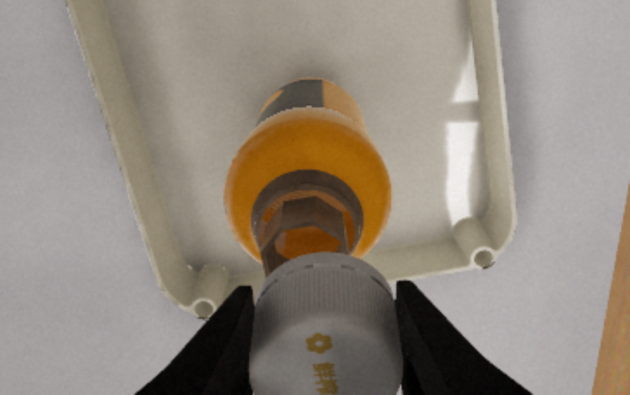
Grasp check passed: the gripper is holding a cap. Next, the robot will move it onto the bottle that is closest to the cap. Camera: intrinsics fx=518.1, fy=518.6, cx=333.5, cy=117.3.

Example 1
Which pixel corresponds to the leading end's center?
(325, 307)
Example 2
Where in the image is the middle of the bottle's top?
(306, 261)
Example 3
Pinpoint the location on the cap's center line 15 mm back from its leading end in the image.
(326, 362)
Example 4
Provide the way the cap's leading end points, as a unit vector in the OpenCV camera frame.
[-0.03, -0.39, 0.92]
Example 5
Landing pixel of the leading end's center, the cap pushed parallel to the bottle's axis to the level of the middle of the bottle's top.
(323, 243)
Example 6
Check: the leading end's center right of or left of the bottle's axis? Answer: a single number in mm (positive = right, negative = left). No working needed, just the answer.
+4.9
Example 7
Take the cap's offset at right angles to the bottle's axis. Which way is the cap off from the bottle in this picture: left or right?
right
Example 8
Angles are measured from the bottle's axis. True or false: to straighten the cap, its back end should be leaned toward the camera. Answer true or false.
true
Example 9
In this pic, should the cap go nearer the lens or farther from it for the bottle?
Farther
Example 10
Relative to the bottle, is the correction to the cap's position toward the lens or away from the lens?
Away from the lens
